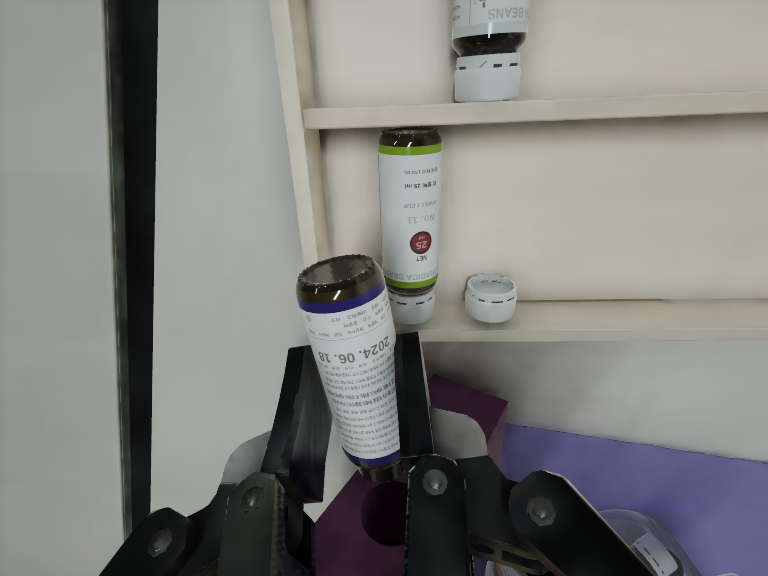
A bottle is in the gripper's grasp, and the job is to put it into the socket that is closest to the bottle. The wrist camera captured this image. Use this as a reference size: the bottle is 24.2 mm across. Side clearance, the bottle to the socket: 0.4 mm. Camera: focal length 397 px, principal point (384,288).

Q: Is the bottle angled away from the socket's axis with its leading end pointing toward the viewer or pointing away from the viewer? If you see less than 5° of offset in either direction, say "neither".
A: neither

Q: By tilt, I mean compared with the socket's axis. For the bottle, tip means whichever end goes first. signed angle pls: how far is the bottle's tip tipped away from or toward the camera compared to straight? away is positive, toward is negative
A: -4°

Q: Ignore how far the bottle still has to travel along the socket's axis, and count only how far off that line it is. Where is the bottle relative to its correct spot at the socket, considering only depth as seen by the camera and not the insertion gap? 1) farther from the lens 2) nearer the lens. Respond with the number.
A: 2

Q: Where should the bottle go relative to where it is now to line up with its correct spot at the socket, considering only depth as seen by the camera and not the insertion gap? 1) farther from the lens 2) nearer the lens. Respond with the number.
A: 1

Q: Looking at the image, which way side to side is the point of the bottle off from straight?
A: Right

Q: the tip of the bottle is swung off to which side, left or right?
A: right
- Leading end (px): (384,458)
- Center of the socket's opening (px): (393,511)
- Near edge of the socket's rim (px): (395,546)
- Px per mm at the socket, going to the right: 2.7
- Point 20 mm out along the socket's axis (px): (391,476)
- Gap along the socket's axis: 30 mm
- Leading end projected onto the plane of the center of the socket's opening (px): (387,514)
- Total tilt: 9°
